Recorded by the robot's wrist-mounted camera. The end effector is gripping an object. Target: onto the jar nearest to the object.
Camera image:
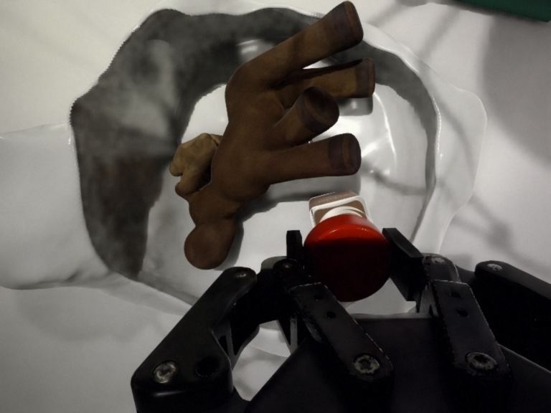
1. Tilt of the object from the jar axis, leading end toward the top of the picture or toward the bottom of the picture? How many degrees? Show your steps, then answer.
Leading end at (343, 252)
10 mm back along its center line: (347, 261)
If it were straight, that would be at (345, 257)
The difference has a component of 3.7 px toward the bottom of the picture
At about 1.91 px/mm, that's 3.7 / 1.91 = 1.9 mm
Its back end leans asin(1.9 / 10) = 11° that way, so its leading end points toward the top of the picture
Answer: up, 11 degrees
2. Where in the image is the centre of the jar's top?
(347, 237)
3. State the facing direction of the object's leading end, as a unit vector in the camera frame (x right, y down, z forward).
[0.02, -0.31, 0.95]
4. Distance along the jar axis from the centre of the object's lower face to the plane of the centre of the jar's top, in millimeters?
Unclear when looking along the axis: roughly 24 to 45 mm. A look from the side would settle it.
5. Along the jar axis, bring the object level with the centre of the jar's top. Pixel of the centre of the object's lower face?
(336, 237)
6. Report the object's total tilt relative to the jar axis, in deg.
12 degrees
